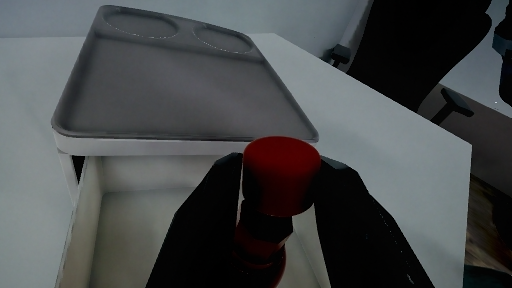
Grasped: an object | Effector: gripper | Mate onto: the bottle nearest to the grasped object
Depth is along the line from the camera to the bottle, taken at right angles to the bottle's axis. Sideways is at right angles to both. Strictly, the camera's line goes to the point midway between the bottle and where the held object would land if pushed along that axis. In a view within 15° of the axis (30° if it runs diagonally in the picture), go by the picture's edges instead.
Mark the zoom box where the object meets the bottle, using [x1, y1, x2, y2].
[190, 80, 360, 250]
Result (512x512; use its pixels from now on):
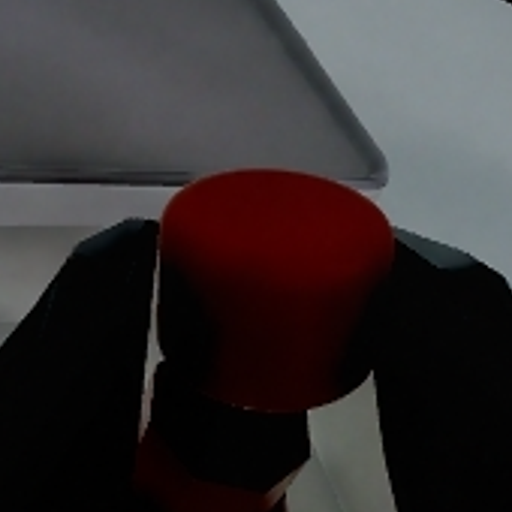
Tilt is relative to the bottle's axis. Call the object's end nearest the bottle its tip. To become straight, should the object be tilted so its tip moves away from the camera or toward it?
It should be tilted so its tip moves away from the camera.
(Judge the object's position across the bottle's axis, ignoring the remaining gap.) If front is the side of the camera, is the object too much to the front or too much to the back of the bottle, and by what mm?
Too much to the back, 5.9 mm.
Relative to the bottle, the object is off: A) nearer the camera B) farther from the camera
B
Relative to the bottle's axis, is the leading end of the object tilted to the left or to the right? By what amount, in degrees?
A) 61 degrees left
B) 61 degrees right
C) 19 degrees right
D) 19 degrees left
C
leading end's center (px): (265, 337)
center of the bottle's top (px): (232, 408)
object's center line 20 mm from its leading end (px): (277, 211)
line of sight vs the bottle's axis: 39 degrees
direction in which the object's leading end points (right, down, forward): [-0.04, 0.90, 0.43]
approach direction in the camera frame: [-0.29, 0.74, 0.61]
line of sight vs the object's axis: 54 degrees
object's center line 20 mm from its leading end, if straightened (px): (320, 238)
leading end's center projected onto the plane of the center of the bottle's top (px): (242, 377)
